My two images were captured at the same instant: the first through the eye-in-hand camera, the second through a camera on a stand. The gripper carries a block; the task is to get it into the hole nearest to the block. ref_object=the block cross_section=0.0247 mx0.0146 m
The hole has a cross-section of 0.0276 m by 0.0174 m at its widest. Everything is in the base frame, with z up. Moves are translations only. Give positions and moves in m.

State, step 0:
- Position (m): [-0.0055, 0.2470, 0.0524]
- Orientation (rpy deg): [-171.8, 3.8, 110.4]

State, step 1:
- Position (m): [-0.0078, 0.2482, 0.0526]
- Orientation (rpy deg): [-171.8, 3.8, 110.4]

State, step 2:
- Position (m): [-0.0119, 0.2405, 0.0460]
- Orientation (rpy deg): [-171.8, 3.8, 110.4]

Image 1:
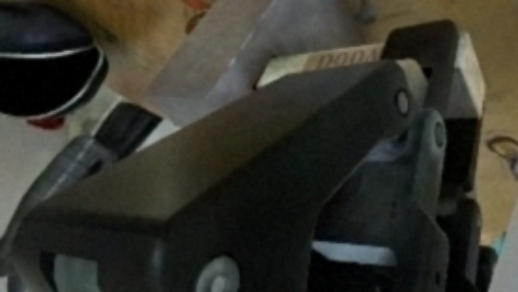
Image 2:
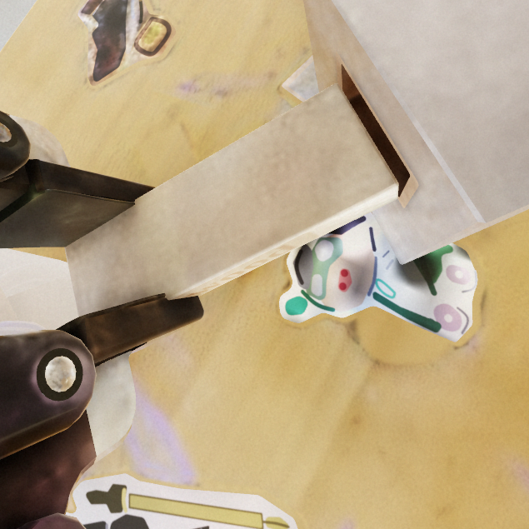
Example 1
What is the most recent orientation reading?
[-171.8, 3.8, 110.4]
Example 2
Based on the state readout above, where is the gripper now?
[-0.0119, 0.2405, 0.0460]
